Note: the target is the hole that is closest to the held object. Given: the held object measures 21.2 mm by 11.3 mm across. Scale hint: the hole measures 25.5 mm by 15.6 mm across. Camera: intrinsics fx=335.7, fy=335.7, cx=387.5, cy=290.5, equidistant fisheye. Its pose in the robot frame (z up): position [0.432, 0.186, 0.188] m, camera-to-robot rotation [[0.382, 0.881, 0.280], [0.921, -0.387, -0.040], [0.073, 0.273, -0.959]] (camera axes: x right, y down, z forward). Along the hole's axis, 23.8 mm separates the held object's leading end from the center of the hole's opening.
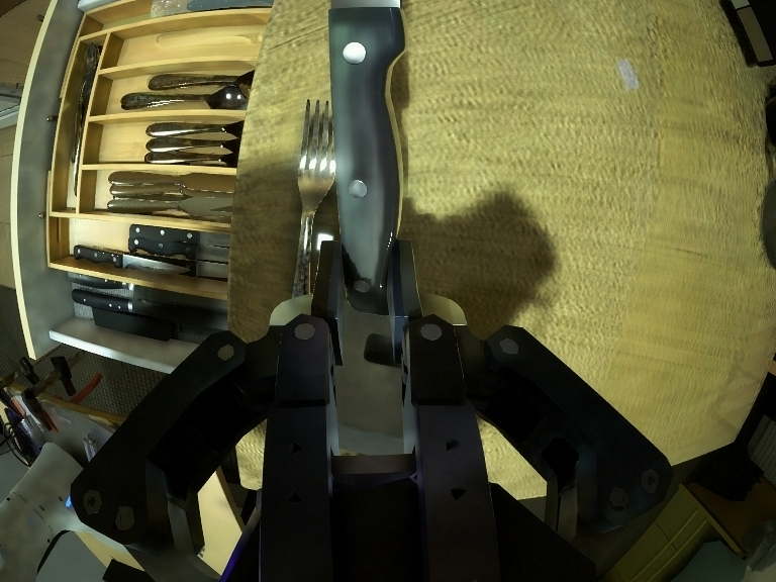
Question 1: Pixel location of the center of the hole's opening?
(392, 351)
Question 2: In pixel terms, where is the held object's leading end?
(374, 307)
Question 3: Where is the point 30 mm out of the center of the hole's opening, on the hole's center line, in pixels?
(404, 312)
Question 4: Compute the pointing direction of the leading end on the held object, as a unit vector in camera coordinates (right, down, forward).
[-0.01, 0.71, 0.70]
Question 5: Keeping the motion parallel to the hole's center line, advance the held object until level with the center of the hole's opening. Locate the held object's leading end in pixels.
(369, 338)
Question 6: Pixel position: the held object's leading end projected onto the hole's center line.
(401, 322)
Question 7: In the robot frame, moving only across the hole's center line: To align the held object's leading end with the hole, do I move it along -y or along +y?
+y
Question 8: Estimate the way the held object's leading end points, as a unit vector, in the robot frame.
[0.82, -0.31, -0.48]
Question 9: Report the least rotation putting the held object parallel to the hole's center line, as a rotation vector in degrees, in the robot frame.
[-1, 6, -6]
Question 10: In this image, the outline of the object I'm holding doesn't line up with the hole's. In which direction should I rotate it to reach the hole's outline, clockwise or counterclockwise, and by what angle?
Counterclockwise, 2°.
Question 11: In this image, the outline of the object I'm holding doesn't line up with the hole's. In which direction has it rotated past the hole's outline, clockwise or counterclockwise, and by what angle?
Clockwise, 2°.
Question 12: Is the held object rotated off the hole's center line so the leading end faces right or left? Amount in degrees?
Right, 8°
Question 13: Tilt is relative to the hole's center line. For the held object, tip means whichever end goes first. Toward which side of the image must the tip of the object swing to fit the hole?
Left
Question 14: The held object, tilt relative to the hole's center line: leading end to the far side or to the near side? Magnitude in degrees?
Near side, 4°
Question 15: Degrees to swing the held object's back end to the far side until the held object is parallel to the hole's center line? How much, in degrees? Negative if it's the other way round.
-4
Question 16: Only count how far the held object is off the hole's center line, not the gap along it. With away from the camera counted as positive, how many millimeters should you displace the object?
-4.1 mm
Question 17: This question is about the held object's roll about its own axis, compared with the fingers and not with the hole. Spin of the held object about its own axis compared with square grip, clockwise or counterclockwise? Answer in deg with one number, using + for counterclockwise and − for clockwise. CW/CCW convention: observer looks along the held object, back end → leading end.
-14
